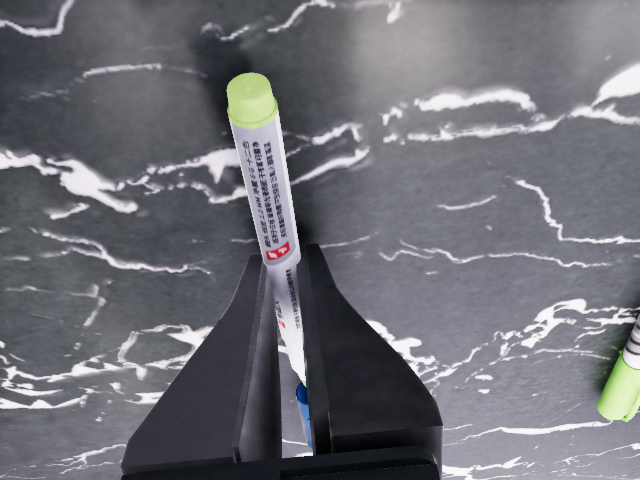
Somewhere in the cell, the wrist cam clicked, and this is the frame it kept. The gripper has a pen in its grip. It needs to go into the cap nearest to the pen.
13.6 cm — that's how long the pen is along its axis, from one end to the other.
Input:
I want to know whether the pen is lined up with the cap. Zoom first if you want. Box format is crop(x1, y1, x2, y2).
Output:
crop(260, 320, 360, 420)
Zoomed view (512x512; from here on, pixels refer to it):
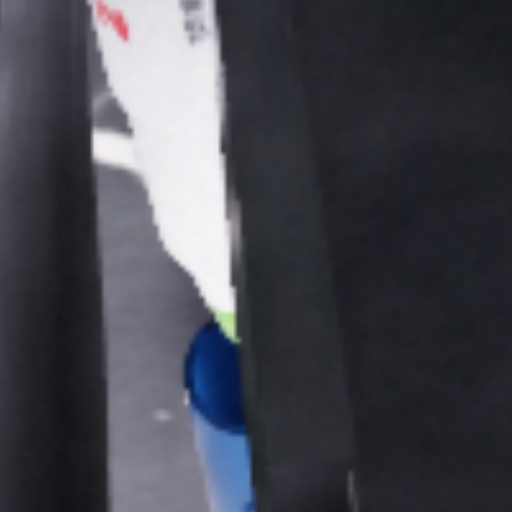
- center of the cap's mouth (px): [258, 367]
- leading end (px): [241, 336]
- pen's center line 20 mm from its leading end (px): [214, 196]
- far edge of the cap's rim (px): [245, 310]
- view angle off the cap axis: 27.9°
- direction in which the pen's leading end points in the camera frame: [0.08, 0.61, 0.79]
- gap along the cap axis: 9.7 mm
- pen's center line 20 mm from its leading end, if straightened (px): [208, 190]
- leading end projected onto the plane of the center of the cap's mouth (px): [256, 400]

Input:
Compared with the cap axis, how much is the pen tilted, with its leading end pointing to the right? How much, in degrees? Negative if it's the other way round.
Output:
-0.8

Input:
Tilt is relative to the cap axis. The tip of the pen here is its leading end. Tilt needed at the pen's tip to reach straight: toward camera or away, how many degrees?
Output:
Toward, 1.6°

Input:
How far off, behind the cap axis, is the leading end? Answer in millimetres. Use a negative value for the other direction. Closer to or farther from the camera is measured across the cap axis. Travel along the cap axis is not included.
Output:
-2.5

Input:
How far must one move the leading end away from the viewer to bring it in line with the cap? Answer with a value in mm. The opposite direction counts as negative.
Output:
2.5
